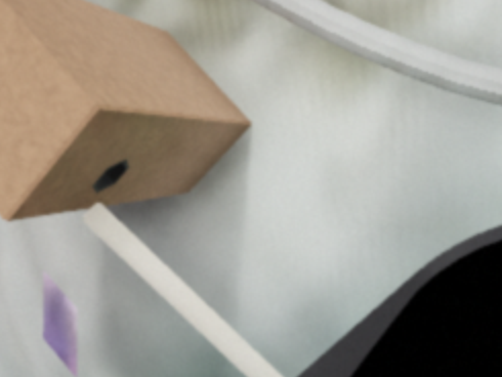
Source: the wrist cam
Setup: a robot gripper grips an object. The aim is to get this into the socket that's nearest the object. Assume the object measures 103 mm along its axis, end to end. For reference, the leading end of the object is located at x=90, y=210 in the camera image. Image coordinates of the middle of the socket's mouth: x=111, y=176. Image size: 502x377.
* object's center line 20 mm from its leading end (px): x=186, y=302
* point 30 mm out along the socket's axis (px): x=244, y=326
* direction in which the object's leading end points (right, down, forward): [-0.72, -0.69, -0.08]
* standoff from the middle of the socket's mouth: 0.17 cm
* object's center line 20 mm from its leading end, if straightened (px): x=177, y=310
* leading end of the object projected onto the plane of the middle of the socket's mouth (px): x=82, y=202

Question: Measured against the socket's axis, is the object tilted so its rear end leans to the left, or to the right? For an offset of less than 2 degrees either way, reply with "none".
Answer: right

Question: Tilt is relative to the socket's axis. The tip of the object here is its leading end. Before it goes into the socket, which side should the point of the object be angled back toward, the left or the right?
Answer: It should be angled back toward the right.

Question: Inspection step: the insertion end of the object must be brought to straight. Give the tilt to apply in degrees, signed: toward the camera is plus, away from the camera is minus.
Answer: -10°

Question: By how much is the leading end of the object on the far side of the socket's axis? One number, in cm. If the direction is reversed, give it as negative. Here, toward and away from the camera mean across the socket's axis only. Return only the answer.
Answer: 0.06
